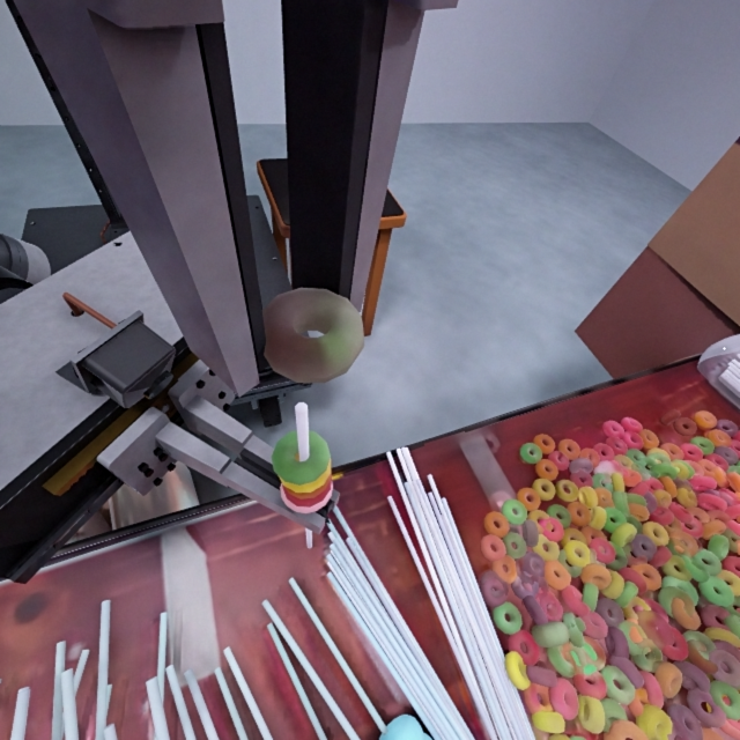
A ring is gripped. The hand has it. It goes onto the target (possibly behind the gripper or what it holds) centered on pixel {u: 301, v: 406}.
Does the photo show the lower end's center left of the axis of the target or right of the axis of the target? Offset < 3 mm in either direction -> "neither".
neither

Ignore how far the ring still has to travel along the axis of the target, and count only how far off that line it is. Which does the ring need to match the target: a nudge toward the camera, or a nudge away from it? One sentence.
It needs a nudge away from the camera.

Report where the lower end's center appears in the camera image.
(311, 348)

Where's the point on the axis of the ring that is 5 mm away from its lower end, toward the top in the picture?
(312, 329)

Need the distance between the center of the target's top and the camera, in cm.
9.4 cm

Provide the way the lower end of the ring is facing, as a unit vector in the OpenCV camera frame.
[-0.14, 0.59, 0.80]

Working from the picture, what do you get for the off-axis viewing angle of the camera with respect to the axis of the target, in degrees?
30

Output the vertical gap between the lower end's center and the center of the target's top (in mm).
29.1

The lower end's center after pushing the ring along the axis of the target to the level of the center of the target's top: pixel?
(310, 423)

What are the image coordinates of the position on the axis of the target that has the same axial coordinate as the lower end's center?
(299, 327)

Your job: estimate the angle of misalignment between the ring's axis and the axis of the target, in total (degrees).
1
